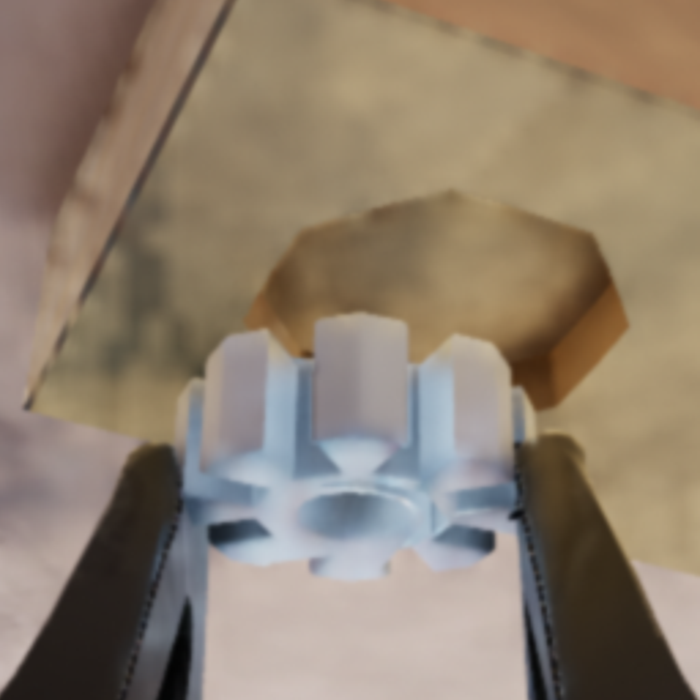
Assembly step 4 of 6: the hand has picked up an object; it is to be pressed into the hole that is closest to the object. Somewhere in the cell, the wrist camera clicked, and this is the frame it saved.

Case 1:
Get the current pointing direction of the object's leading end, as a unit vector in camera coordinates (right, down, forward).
[0.02, -0.85, 0.52]
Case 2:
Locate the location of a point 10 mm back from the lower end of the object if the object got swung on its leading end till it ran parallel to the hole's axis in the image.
(356, 487)
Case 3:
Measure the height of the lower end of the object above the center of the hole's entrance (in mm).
10 mm
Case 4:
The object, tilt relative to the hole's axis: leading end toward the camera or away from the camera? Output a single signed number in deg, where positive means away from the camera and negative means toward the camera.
-9.6
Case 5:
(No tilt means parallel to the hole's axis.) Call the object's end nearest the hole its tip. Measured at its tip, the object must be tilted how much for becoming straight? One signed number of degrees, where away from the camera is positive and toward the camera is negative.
+9.6°
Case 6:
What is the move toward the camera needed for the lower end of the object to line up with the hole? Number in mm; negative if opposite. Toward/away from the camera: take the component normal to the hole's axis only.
-2
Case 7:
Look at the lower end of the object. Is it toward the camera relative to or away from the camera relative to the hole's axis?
Toward
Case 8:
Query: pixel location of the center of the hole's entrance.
(436, 323)
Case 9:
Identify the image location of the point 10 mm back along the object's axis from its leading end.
(354, 497)
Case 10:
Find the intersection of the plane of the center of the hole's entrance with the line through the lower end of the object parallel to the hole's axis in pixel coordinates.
(355, 311)
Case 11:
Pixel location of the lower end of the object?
(355, 397)
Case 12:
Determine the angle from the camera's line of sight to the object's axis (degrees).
63.0°
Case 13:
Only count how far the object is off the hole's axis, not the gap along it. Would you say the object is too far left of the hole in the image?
Yes
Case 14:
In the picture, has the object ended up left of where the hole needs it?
Yes
